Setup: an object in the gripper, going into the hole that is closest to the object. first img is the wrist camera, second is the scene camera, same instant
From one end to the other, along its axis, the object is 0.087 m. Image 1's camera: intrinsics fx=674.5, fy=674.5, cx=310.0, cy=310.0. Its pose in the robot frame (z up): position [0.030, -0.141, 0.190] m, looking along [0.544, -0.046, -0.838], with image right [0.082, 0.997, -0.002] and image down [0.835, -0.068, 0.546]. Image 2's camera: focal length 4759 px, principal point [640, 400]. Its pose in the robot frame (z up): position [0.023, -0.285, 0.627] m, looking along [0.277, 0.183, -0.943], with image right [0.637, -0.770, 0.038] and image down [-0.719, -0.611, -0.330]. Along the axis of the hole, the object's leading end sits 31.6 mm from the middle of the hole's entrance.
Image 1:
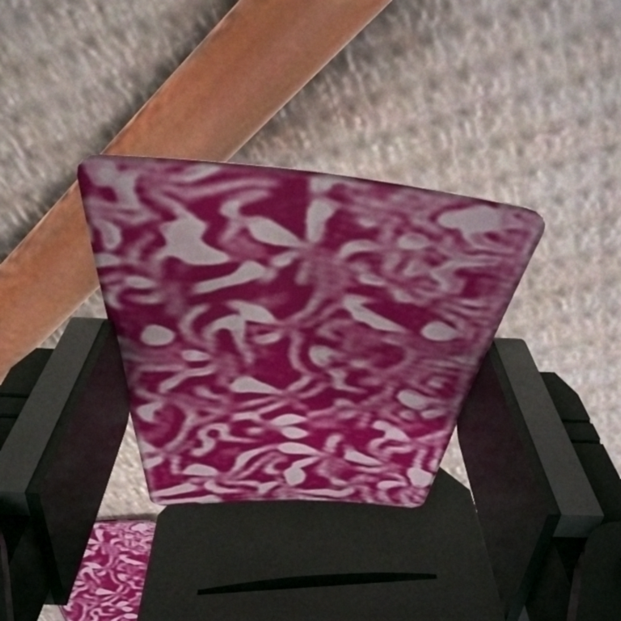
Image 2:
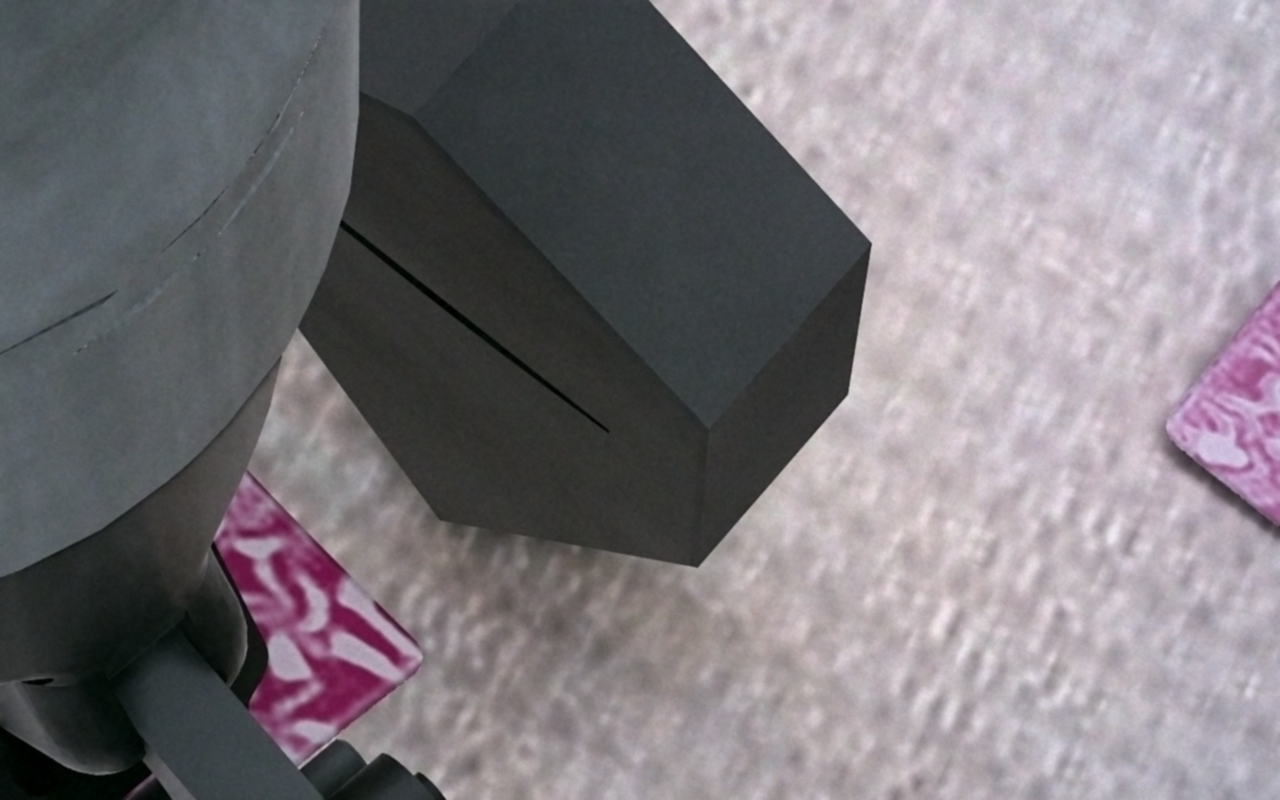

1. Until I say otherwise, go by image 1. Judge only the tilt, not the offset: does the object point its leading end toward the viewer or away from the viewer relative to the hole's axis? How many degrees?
15 degrees away

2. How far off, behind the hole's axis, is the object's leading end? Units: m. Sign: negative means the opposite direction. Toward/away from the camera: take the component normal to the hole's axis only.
-0.0026

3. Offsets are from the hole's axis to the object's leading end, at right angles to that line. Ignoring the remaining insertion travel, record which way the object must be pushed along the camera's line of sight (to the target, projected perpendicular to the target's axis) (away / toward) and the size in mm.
Away, 2.6 mm

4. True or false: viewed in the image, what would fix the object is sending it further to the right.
True

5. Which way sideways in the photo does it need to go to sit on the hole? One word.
right

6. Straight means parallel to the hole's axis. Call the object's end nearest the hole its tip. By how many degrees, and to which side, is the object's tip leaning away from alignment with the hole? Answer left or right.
6 degrees, left
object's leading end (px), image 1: [290, 504]
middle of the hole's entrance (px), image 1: [316, 580]
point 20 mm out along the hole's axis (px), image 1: [309, 527]
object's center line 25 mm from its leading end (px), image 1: [293, 442]
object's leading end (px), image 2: [269, 485]
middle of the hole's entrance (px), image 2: [422, 287]
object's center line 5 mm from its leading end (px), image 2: [238, 508]
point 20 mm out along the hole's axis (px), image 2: [313, 406]
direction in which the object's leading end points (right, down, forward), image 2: [0.70, -0.53, 0.48]
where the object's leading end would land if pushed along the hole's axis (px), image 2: [442, 295]
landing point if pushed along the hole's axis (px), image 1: [302, 592]

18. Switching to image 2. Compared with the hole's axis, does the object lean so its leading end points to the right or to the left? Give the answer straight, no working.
right
